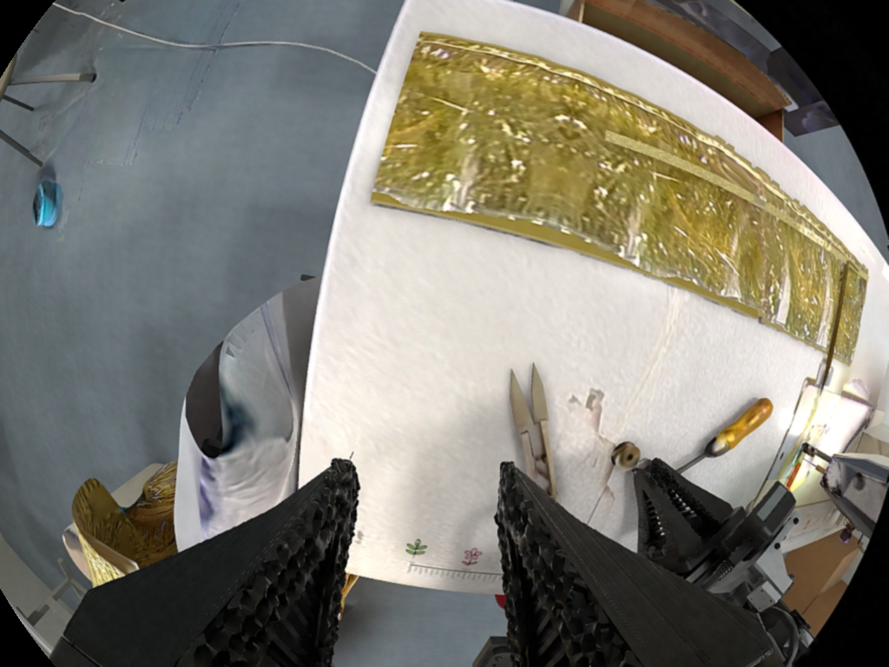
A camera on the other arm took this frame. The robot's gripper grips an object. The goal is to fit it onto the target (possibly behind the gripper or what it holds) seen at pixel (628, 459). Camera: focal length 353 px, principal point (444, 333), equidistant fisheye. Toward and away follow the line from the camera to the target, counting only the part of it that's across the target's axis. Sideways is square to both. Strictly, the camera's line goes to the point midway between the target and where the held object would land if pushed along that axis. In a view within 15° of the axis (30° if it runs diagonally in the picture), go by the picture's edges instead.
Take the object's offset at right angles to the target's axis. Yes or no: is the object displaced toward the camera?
No
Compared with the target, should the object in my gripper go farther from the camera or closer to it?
It should go closer to the camera.
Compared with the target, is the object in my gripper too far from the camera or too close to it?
It's too far from the camera.
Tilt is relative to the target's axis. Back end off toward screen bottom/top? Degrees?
Toward screen top, 12°
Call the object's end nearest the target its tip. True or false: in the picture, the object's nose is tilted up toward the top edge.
False
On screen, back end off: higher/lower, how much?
Higher, 12°
